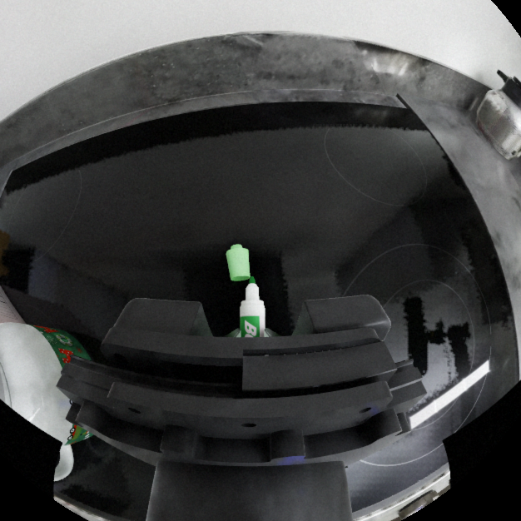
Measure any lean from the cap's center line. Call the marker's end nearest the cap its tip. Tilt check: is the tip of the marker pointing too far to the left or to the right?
right
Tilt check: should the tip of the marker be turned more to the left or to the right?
left
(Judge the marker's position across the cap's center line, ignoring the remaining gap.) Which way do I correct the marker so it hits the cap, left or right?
left
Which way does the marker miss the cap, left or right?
right
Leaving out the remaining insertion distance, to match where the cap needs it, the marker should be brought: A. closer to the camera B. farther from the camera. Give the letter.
B
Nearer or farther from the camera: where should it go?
farther
